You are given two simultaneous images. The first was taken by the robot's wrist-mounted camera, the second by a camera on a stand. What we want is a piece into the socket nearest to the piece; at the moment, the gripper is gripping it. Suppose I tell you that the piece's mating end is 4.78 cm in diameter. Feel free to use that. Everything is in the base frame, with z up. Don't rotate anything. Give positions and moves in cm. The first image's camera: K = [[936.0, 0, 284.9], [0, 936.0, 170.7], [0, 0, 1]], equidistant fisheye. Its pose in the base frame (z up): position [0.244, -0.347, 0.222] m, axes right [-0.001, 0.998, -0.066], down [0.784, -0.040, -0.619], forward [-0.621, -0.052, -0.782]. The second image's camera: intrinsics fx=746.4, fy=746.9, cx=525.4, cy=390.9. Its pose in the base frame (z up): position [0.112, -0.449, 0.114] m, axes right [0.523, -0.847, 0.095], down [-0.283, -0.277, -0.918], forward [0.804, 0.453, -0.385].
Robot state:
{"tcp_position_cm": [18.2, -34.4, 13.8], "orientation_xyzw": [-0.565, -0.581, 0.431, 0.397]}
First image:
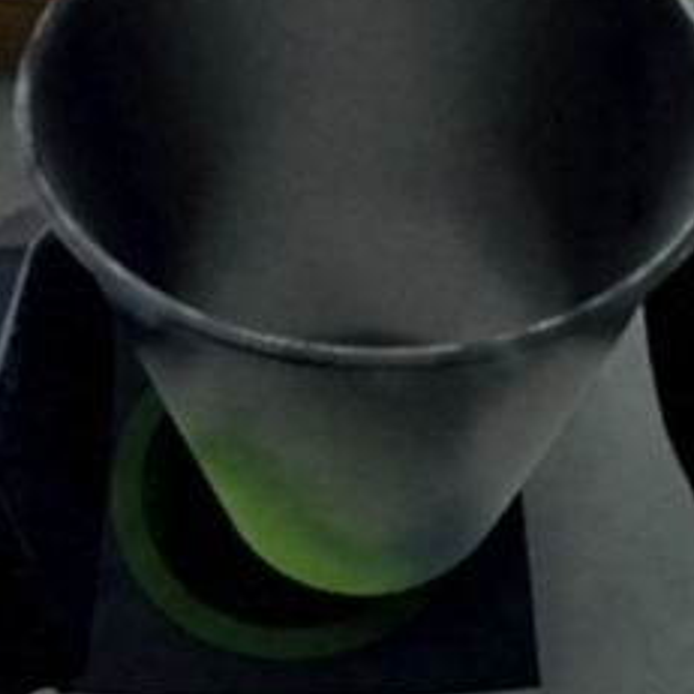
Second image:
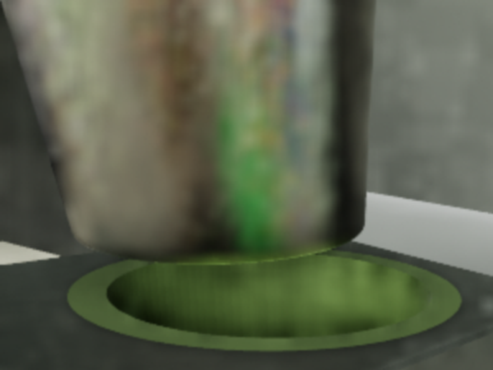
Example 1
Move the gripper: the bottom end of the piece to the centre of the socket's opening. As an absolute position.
[18.2, -35.6, 13.1]
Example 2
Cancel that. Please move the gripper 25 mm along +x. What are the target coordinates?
[20.7, -34.4, 13.8]
